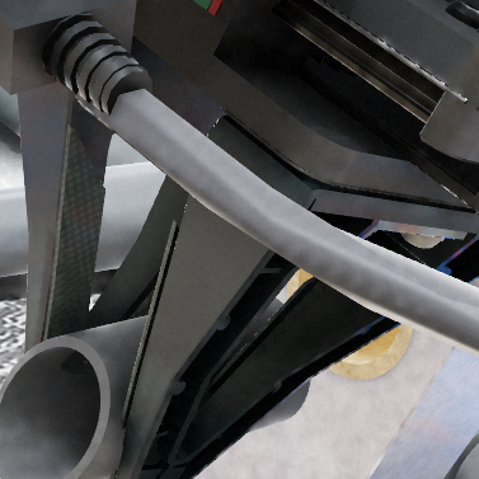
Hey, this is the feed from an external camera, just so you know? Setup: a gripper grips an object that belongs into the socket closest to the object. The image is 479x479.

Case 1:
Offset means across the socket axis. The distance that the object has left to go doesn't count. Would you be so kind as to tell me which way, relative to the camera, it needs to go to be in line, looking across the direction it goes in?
Away from the camera

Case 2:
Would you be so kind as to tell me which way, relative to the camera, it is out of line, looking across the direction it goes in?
Toward the camera

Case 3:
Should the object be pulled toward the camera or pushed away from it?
pushed

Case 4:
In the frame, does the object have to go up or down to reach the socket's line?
It has to go up in the frame.

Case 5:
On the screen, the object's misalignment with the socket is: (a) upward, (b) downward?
(b) downward

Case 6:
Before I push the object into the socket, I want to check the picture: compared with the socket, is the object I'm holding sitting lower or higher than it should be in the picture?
lower
